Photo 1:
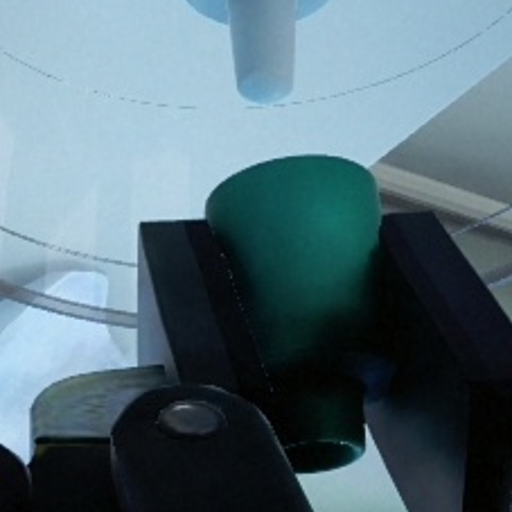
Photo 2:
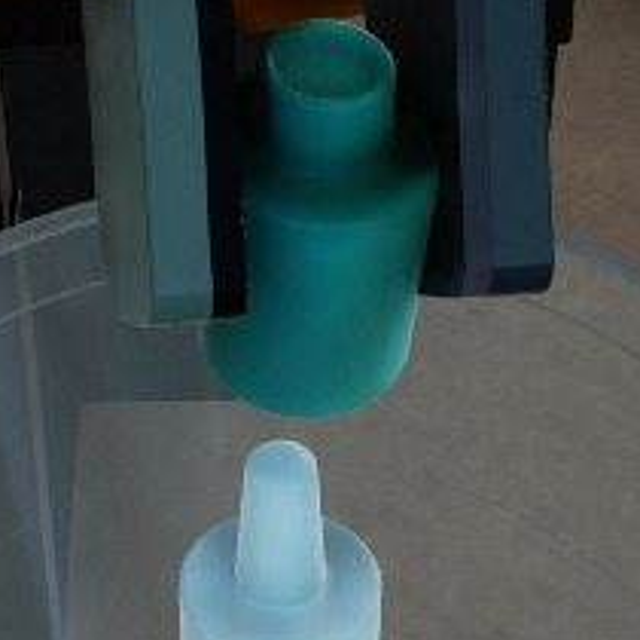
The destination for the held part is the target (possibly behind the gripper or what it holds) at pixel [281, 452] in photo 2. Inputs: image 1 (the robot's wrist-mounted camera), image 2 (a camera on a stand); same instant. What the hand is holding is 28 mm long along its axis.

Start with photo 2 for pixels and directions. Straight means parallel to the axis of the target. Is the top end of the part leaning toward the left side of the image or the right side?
Right side

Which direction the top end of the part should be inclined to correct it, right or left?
It should be inclined to the left.

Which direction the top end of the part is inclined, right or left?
It is inclined to the right.

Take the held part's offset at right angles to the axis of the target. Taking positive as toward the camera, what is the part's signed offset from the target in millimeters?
-0.7 mm

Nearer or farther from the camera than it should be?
farther

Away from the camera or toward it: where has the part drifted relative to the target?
Away from it

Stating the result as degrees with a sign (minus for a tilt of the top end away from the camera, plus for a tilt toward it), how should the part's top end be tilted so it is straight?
-4°

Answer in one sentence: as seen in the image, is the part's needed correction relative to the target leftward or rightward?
Its needed correction is leftward.
